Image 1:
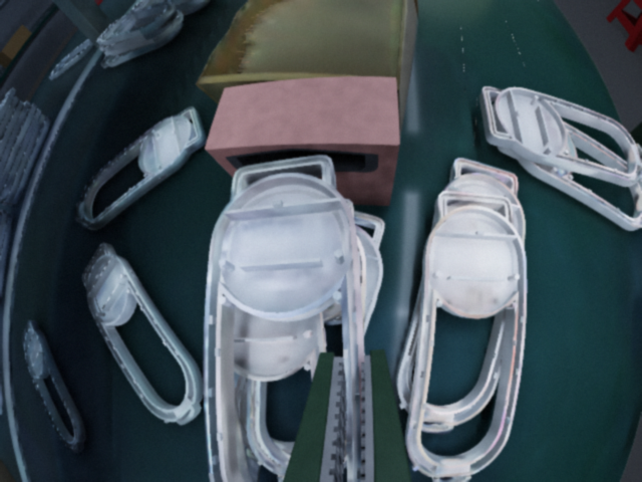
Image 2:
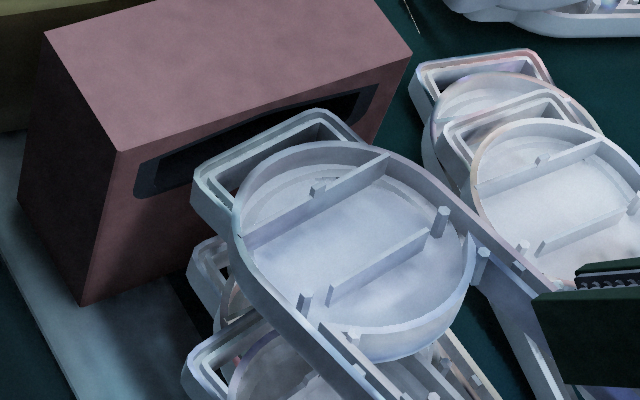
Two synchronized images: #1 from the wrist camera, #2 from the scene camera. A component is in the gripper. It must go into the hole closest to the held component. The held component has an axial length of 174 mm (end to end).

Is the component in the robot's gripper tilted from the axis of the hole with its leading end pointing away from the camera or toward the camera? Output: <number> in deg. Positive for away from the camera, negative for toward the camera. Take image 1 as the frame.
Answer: +9.5
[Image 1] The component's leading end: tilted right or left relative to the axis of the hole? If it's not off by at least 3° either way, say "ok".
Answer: Left
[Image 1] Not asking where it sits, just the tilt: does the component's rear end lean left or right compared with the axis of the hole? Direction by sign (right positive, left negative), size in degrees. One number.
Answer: +5.5
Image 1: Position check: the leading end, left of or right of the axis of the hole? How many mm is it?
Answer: 7 mm left
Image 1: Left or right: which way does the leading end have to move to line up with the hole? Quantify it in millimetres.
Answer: 7 mm right
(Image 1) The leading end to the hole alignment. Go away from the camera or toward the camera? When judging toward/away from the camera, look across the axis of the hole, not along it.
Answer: Away
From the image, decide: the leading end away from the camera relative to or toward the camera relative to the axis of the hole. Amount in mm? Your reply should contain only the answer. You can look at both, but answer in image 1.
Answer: 1 mm toward
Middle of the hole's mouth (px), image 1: x=299, y=160
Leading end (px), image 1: x=284, y=166
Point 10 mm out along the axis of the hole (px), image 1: x=296, y=178
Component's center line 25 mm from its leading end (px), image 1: x=282, y=212
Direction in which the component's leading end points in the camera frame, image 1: [-0.03, -0.93, 0.37]
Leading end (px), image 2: x=252, y=149
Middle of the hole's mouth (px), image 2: x=259, y=136
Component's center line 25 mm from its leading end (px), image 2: x=313, y=208
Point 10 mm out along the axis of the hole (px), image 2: x=278, y=164
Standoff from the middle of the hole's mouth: 5 mm
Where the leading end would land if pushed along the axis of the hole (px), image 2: x=243, y=135
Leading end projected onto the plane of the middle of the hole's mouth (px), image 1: x=285, y=157
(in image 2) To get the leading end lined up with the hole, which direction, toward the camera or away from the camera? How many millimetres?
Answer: 6 mm away
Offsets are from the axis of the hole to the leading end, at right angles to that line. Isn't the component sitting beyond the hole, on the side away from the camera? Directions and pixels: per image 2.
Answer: No
